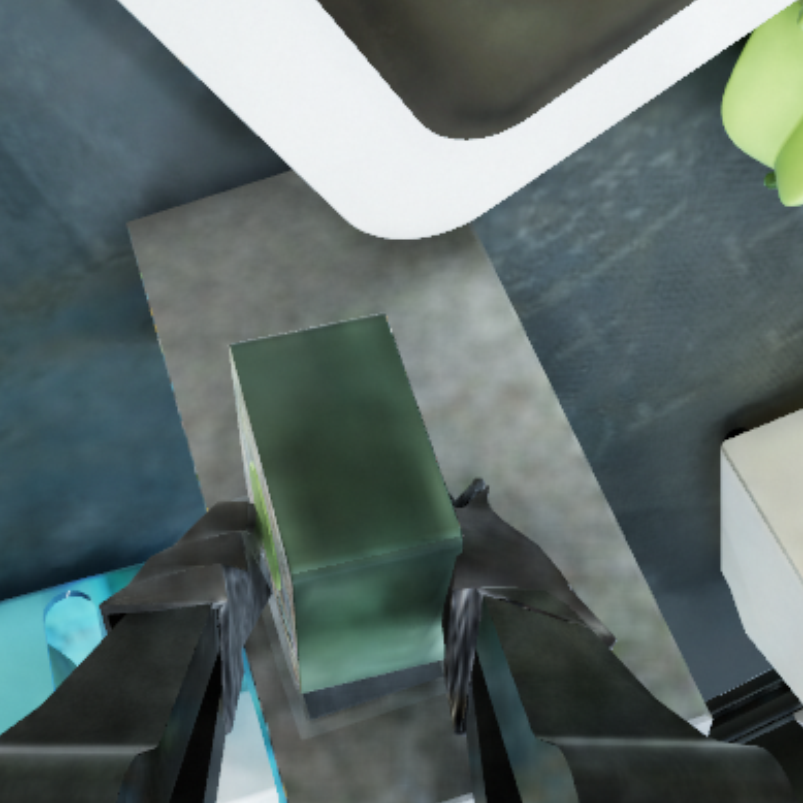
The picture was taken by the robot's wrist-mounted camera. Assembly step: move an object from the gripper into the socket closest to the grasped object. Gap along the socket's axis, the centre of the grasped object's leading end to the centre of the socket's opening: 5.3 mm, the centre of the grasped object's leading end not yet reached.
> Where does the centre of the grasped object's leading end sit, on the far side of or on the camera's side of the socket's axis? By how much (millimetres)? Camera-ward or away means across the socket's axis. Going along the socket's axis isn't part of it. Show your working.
Leading end at [341, 570], socket at [343, 587]
Gap along the axis ≈ 5.3 mm
Pushed straight in, it lands at [345, 585]
Its miss has a component of 1.3 px away from the camera
Scale that way ≈ 5.69 px/mm
Offset = 1.3 / 5.69 = 0.2 mm
=> Far side, 0.2 mm

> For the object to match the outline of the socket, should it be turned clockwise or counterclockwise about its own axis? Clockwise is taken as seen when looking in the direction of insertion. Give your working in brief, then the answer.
Across its leading end, its midline runs from [272, 585] to [409, 554]
Matched to the socket, that would run from [272, 588] to [408, 552]
So it's rolled about 2° clockwise
=> Counterclockwise

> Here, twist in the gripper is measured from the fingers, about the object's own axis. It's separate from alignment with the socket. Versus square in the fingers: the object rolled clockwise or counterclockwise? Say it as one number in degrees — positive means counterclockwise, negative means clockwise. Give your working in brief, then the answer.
Across its leading end, its midline runs from [272, 585] to [409, 554]
Square in the fingers, that would run from [270, 569] to [412, 570]
So it's rolled about 15° counterclockwise
=> +15
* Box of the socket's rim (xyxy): [241, 466, 455, 722]
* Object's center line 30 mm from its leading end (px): [340, 464]
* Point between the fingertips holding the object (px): [349, 515]
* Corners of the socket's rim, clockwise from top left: [241, 510], [378, 466], [455, 672], [304, 722]
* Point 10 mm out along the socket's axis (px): [334, 557]
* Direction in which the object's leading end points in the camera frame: [0.01, 0.52, 0.86]
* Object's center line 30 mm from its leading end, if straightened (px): [310, 466]
